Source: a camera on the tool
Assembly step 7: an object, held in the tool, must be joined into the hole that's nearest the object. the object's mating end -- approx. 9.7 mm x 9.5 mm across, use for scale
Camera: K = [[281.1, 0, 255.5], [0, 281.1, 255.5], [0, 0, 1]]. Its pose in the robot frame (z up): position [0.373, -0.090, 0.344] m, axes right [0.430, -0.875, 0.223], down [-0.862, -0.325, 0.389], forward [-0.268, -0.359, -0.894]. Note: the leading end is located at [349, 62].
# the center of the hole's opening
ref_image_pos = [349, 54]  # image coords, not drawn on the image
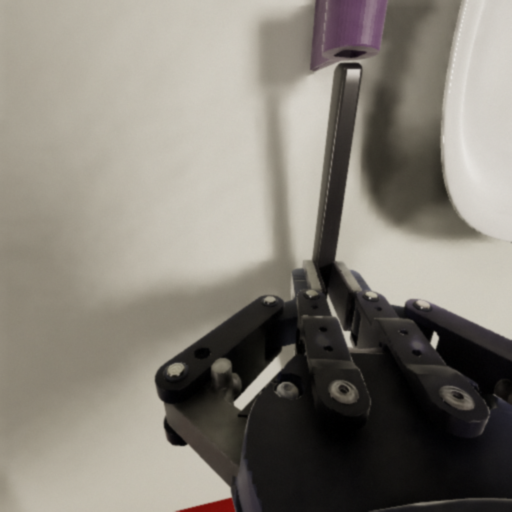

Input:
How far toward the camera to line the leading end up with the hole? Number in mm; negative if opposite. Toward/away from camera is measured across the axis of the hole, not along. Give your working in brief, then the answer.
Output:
Leading end at [349, 62], hole at [349, 54]
Gap along the axis ≈ 3.4 mm
Pushed straight in, it lands at [350, 52]
Its miss has a component of 1.9 px toward the camera
Scale that way ≈ 0.67 px/mm
Offset = 1.9 / 0.67 = 2.8 mm
Answer: -2.8
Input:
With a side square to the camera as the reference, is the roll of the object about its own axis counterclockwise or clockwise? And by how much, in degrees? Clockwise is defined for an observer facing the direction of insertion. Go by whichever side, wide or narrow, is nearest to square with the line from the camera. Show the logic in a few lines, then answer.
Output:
Across its leading end, its midline runs from [338, 62] to [359, 62]
Square to the camera, that would run from [337, 62] to [361, 62]
So it's rolled about 27° clockwise
Answer: clockwise, 27°
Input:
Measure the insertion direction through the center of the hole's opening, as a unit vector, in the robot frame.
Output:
[0.91, 0.42, 0.00]
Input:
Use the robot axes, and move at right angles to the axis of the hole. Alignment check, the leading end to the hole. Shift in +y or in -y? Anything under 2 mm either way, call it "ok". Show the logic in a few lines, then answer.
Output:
Move right ≈ -0.2 mm, along [0.37, -0.80, 0.47]
Move away from the camera ≈ 2.8 mm, along [0.20, -0.43, -0.88]
y: -0.2 × -0.8 + 2.8 × -0.43 = -1.0 mm
Answer: ok
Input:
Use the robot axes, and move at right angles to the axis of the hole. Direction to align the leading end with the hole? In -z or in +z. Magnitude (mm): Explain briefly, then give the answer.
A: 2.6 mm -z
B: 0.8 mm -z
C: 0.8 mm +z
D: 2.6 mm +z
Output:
Move right ≈ -0.2 mm, along [0.37, -0.80, 0.47]
Move away from the camera ≈ 2.8 mm, along [0.20, -0.43, -0.88]
z: -0.2 × 0.47 + 2.8 × -0.88 = -2.6 mm
Answer: A
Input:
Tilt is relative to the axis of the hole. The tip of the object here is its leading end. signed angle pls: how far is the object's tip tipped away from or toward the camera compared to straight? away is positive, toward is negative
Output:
-8°
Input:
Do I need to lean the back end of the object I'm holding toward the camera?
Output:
Yes.
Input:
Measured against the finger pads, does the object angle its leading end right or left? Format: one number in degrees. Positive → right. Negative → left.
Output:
0
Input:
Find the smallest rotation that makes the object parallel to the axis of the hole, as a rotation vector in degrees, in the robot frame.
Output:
[-3, 7, -3]
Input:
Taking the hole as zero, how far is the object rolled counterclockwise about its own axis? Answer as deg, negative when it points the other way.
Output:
2
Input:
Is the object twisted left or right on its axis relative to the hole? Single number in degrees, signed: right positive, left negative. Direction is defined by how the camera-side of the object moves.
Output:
-2
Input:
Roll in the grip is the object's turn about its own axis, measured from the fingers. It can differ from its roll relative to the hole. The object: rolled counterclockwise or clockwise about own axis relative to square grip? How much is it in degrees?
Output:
clockwise, 15°
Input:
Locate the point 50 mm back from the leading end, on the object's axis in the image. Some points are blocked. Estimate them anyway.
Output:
[332, 185]
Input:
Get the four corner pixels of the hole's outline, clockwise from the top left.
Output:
[331, 56], [344, 49], [369, 51], [354, 58]
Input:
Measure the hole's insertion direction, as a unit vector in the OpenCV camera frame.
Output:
[0.02, -0.92, -0.39]
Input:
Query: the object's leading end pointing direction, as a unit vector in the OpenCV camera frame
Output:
[-0.01, -0.85, -0.52]
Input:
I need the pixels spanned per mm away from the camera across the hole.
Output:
0.7
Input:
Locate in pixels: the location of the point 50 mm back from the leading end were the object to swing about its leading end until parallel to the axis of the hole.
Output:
[333, 189]
